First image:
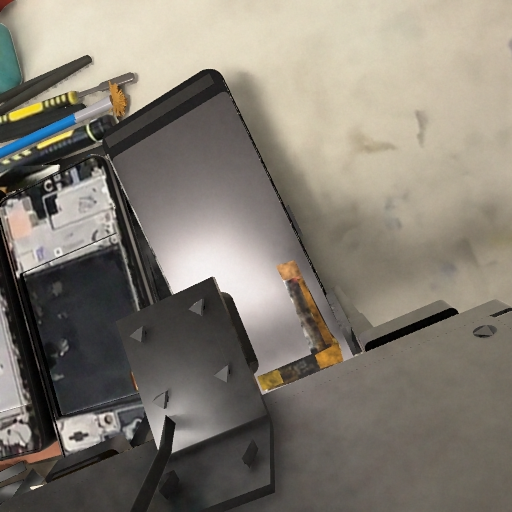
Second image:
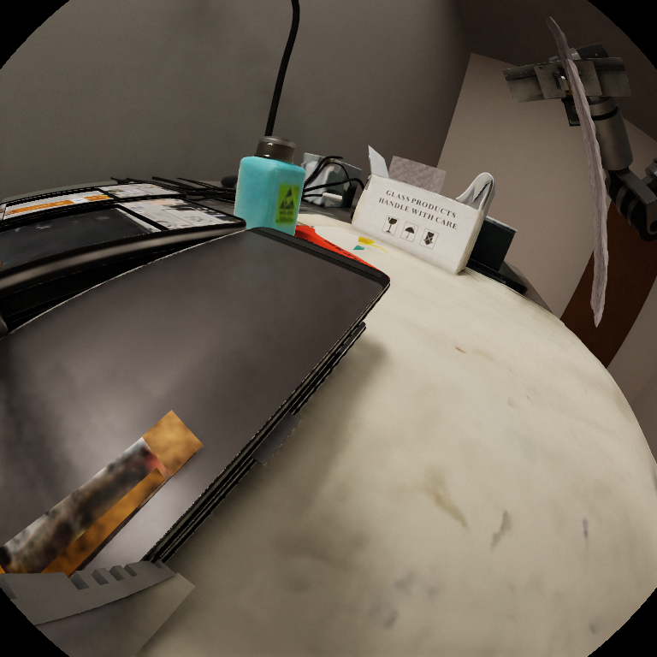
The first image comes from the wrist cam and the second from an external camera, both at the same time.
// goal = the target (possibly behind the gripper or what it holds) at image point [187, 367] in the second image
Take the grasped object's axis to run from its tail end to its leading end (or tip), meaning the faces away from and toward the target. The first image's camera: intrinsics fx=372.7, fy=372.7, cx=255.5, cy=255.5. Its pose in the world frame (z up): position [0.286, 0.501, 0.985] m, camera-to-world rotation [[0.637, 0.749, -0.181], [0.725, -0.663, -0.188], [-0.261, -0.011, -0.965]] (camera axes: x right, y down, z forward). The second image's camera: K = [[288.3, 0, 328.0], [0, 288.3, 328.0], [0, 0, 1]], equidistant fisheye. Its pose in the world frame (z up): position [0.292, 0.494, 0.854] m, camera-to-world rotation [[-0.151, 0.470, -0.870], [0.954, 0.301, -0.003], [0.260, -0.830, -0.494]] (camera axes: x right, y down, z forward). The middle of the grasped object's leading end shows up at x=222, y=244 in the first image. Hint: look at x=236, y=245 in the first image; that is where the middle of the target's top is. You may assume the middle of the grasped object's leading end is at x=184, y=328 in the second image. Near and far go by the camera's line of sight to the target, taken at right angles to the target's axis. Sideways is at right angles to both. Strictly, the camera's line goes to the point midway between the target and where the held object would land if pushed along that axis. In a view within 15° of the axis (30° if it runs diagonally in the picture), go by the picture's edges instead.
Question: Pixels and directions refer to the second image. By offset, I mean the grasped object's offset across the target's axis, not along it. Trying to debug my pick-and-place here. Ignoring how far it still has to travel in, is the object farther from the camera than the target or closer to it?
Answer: Farther

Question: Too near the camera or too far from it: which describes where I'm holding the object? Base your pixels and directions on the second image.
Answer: Too far from it.

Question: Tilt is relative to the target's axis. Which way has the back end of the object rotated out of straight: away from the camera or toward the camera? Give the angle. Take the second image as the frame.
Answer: Toward the camera, 4°

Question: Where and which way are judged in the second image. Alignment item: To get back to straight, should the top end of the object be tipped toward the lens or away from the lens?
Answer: The top end should be tipped 4° away from the lens.

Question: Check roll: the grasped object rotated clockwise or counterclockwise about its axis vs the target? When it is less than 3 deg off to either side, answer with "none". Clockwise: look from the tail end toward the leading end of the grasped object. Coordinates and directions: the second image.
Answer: none

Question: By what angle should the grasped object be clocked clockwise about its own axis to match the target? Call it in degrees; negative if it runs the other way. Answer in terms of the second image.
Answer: -1

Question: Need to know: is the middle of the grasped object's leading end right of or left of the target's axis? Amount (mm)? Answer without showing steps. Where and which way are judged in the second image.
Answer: 0.5 mm left

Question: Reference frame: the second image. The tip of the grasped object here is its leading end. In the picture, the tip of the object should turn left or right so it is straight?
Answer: left

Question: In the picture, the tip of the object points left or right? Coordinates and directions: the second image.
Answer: right

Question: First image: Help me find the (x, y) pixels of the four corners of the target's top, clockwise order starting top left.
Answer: x=133, y=159, x=236, y=95, x=358, y=348, x=235, y=397

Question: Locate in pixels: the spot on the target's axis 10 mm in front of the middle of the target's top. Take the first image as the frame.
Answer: x=230, y=245

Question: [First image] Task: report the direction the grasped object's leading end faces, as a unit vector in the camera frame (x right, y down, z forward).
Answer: [0.21, -0.08, 0.97]

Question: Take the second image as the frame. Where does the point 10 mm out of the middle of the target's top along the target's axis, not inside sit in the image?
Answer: x=186, y=338

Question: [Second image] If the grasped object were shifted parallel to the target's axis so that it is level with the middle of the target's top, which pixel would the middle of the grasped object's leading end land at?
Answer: x=185, y=359

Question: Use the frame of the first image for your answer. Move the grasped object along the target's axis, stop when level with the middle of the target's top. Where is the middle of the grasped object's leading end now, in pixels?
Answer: x=229, y=245

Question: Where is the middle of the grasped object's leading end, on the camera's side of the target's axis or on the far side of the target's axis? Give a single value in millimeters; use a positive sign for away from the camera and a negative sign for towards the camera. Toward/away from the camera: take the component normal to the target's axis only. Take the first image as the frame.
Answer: 3.6

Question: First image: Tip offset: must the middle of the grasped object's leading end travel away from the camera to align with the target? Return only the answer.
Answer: No
